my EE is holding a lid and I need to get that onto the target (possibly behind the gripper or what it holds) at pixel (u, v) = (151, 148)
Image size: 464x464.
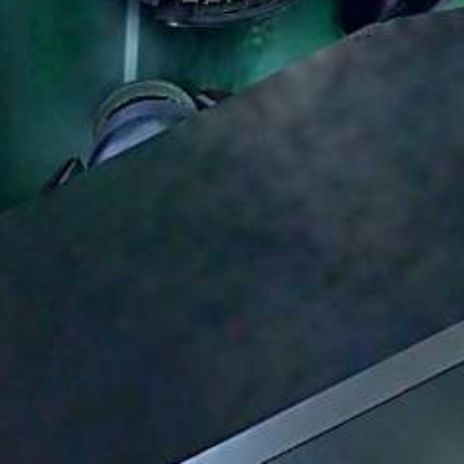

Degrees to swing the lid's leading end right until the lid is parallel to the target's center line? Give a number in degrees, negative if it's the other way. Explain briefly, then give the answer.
Leading end at [156, 163]
10 mm back along its center line: [158, 173]
If it were straight, that would be at [157, 172]
The difference has a component of 0.5 px right
At about 2.29 px/mm, that's 0.5 / 2.29 = 0.2 mm
Its tail end leans asin(0.2 / 10) = 1° that way, so its leading end points left
Final answer: +1
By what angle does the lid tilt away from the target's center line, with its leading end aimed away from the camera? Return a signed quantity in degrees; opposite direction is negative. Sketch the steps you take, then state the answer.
If it were straight, the lid would be seen about 23° from end-on
It's seen about 26° from end-on
Its tail end leans 26 - 23 = 3° away from the camera, so its leading end points toward the camera
Final answer: -3
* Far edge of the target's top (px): [162, 199]
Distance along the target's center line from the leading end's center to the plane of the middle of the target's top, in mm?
Can't tell exactly from this far: roughly 1 to 21 mm. A closer look would settle it.
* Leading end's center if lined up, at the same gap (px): [154, 161]
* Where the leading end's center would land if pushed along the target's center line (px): [153, 150]
